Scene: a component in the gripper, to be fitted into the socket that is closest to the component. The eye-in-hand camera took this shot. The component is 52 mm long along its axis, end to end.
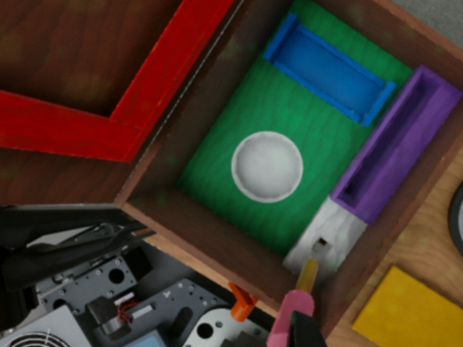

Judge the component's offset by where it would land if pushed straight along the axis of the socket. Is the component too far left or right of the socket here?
left
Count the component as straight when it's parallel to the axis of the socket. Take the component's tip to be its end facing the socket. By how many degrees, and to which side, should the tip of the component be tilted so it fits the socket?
8° to the left
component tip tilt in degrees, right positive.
8
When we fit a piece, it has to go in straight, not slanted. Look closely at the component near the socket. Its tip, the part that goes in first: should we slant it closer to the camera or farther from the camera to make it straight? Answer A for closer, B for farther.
B
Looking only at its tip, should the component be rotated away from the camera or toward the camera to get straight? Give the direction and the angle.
Away from the camera, 11°
